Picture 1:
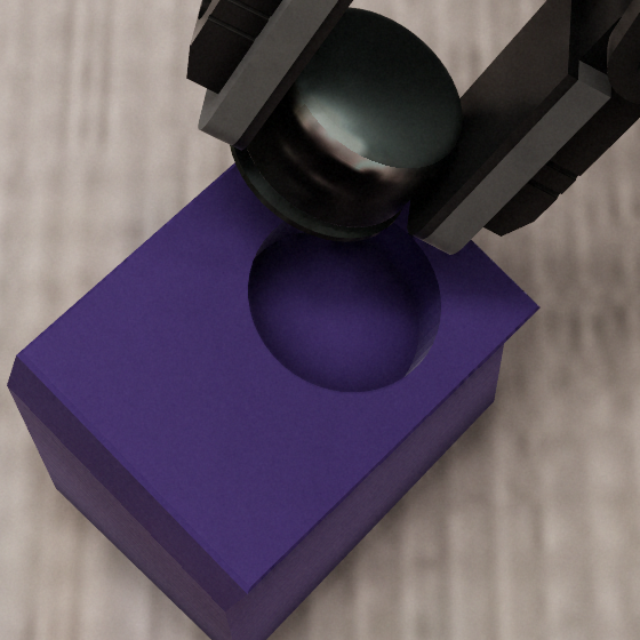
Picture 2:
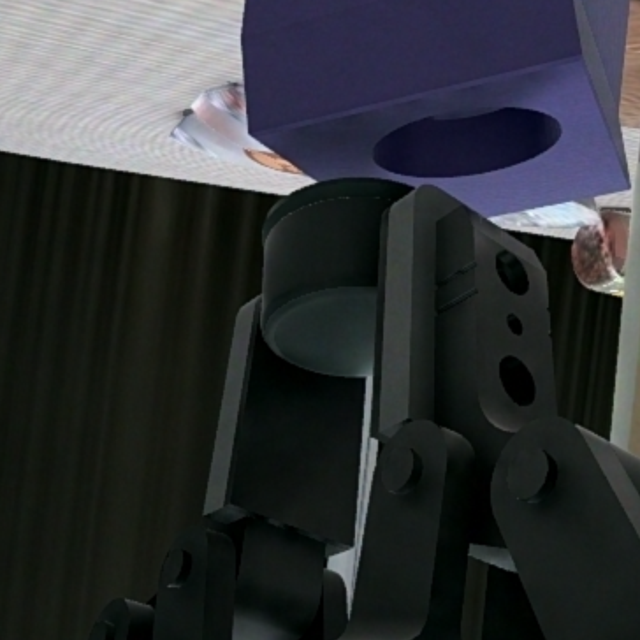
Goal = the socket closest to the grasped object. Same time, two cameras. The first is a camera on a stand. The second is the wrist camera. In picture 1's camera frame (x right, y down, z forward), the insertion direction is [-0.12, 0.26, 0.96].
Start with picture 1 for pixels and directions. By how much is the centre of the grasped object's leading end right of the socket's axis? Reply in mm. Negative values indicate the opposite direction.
-7.1

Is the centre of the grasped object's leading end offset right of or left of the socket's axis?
Left

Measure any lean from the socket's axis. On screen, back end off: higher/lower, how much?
Higher, 12°

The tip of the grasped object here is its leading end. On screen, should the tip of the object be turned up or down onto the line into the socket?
up

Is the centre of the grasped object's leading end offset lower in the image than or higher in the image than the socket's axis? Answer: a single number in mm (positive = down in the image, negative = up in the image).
-17.2

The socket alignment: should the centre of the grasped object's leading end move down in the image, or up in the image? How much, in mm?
17.2 mm down

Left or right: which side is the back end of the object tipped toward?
Right
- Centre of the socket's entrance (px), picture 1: [345, 297]
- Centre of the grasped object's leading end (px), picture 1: [317, 156]
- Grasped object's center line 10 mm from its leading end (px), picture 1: [351, 117]
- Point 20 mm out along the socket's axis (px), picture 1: [383, 250]
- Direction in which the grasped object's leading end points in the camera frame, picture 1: [-0.36, 0.44, 0.82]
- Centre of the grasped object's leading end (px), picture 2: [358, 235]
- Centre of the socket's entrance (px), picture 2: [466, 145]
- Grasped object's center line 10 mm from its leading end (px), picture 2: [359, 290]
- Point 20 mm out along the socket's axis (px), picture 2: [482, 266]
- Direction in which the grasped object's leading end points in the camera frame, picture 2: [-0.03, -0.84, 0.54]
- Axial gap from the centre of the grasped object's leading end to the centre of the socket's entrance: 13.2 mm
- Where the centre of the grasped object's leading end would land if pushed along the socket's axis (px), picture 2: [350, 155]
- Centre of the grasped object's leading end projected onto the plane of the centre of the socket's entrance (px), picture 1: [296, 191]
